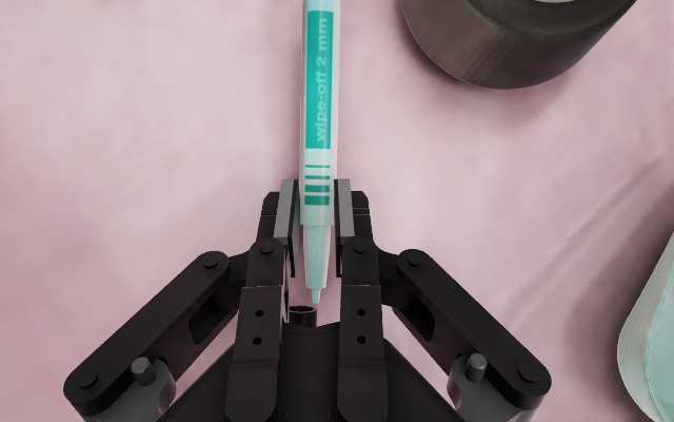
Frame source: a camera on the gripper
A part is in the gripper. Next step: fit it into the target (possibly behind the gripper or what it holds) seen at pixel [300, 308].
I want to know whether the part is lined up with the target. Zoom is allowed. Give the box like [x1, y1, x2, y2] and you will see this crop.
[270, 230, 380, 340]
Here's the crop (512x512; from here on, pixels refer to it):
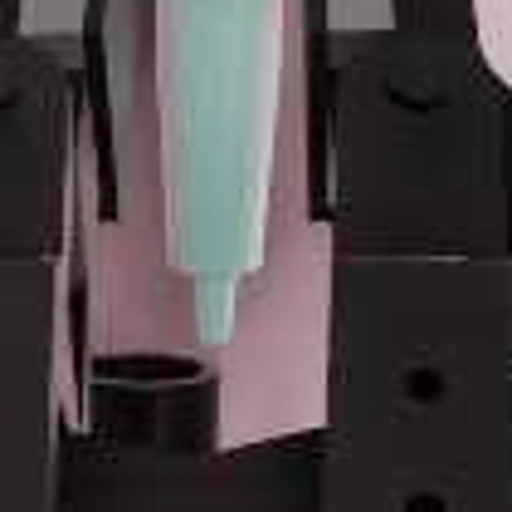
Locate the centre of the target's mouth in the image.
(142, 368)
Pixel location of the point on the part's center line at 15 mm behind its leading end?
(216, 194)
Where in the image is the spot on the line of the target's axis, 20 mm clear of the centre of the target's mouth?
(148, 168)
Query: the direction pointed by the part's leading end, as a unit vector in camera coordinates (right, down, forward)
[-0.02, 0.99, 0.11]
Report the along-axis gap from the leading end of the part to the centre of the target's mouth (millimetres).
3.6
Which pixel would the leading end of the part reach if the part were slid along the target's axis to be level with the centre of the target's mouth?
(212, 380)
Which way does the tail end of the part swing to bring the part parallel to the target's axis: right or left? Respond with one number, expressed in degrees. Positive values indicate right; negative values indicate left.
1
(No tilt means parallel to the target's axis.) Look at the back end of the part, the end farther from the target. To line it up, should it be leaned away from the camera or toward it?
Away
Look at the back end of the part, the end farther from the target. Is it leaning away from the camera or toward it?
Toward it
